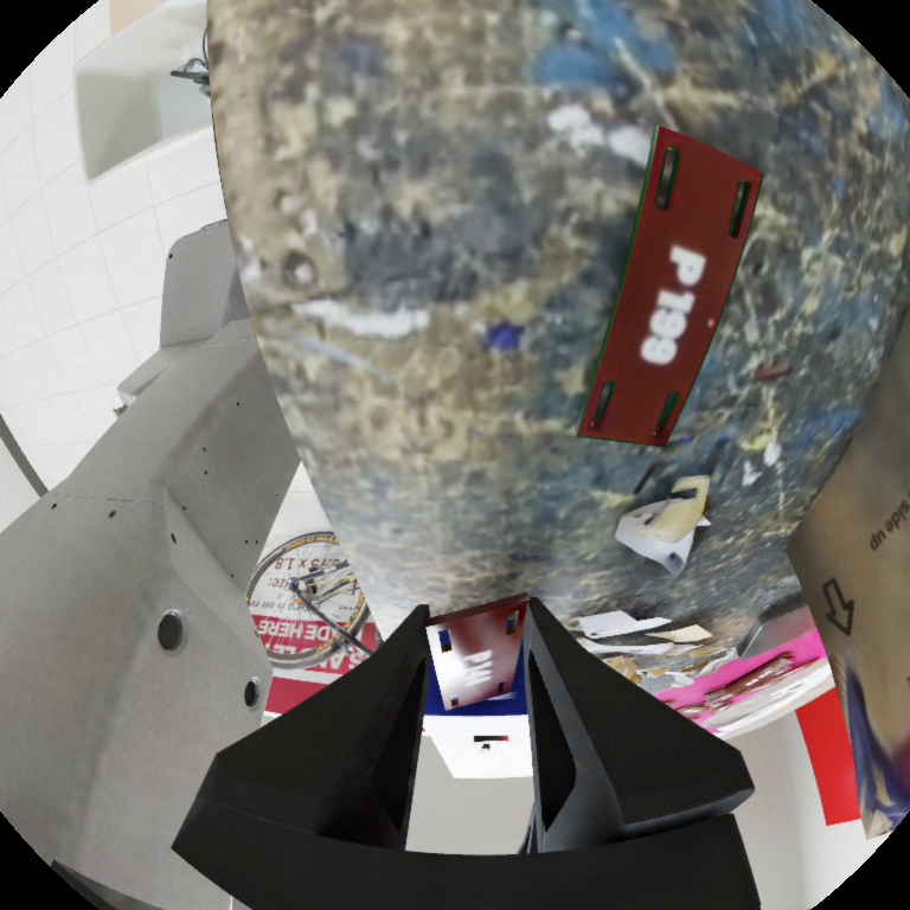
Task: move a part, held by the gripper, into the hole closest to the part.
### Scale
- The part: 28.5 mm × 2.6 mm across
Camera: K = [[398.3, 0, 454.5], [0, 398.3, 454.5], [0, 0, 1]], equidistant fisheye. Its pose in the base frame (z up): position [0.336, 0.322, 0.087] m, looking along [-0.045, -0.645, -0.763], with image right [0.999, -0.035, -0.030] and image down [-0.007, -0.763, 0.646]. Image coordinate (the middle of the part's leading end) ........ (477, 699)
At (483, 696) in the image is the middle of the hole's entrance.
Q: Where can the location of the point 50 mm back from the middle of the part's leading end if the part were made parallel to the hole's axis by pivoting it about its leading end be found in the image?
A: (479, 661)
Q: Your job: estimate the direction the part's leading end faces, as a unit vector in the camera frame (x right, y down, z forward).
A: [0.04, 0.79, 0.61]
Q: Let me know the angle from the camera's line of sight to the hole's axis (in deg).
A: 15°
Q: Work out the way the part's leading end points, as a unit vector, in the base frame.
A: [0.01, -1.00, 0.05]
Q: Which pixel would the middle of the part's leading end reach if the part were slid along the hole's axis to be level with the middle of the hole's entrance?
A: (477, 700)
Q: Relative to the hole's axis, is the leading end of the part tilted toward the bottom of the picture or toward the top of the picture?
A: down
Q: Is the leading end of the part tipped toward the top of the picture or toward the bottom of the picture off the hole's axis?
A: down
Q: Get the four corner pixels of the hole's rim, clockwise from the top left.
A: (449, 692), (517, 691), (517, 698), (449, 699)
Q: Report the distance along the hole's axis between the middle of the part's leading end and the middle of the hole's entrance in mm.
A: 2.6 mm
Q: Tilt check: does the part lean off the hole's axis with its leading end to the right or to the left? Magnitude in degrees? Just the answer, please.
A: right, 1°
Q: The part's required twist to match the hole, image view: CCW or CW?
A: CW
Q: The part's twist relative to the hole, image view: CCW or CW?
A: CCW
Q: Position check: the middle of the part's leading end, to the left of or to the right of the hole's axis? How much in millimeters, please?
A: left, 2.8 mm
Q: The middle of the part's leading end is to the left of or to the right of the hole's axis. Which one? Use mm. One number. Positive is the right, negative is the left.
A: -2.8
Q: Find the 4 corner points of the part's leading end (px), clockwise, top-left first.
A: (444, 705), (508, 687), (510, 692), (445, 710)
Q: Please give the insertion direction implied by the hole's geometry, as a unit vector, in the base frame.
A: [0.00, -1.00, 0.00]
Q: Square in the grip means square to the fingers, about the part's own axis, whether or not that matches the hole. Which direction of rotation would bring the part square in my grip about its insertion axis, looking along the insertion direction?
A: Clockwise
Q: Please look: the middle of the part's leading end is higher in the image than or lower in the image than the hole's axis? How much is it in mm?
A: lower, 2.1 mm
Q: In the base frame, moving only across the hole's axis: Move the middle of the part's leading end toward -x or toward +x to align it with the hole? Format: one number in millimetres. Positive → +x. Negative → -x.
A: 2.7
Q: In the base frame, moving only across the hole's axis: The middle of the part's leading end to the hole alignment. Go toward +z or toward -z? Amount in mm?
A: -z, 2.2 mm
